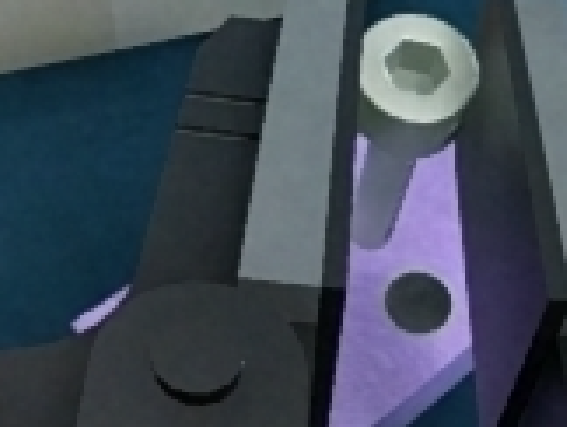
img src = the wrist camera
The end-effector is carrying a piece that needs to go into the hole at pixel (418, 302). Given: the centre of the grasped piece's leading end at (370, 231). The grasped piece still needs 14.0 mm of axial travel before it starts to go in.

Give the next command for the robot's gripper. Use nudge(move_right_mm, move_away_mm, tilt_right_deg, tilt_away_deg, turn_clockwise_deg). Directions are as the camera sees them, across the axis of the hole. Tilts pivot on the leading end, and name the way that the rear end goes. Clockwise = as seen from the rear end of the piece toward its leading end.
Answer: nudge(9.2, -1.5, -1, 4, 0)
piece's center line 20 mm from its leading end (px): (388, 166)
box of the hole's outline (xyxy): [385, 271, 451, 333]
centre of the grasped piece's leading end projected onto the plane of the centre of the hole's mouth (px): (359, 272)
